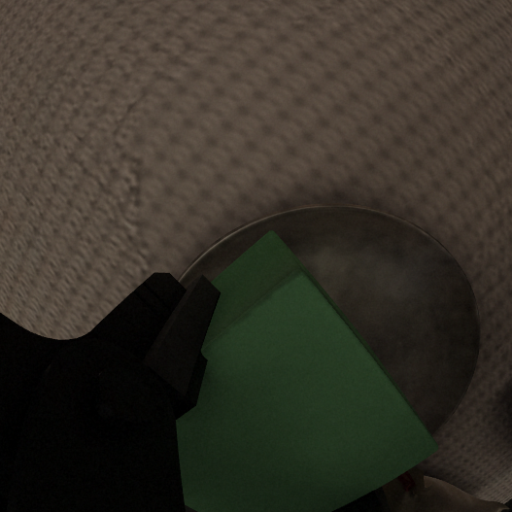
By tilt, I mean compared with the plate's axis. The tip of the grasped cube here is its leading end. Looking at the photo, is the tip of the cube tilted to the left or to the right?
To the left.

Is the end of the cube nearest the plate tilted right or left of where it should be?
left

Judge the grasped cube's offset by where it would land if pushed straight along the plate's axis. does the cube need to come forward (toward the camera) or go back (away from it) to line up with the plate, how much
back, 31.1 mm

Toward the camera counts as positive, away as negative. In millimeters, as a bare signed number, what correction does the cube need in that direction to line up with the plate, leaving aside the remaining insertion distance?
-31.1

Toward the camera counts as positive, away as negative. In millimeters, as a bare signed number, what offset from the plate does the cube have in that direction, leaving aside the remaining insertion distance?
31.1

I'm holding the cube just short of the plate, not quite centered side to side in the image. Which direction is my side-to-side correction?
Rightward.

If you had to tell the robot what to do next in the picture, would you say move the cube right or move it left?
I'd say move it right.

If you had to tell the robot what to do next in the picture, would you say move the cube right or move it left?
I'd say move it right.
